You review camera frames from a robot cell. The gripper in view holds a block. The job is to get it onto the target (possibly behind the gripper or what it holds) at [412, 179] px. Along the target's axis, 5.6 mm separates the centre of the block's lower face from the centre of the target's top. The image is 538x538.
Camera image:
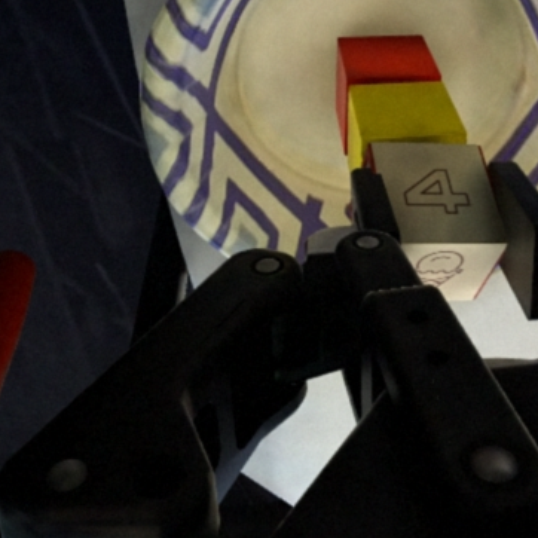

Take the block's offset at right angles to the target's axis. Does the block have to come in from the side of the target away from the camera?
No
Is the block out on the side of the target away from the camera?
No
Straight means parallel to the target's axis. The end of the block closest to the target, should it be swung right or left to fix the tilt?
It should be swung left.
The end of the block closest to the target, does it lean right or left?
It leans right.
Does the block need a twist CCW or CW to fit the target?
It needs an 8° twist CCW.
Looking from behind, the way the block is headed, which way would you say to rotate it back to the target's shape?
Counterclockwise.
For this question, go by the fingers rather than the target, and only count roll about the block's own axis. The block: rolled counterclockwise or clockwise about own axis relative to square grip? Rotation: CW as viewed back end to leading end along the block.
Clockwise
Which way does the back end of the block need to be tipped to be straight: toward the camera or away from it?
The back end needs to be tipped toward the camera.
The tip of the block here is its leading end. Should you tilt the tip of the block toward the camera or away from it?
away
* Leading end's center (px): [411, 175]
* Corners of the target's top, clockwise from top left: [360, 139], [468, 133], [459, 216], [359, 223]
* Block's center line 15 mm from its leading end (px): [422, 224]
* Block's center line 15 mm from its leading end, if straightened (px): [423, 212]
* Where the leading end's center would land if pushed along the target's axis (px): [407, 162]
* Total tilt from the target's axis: 16°
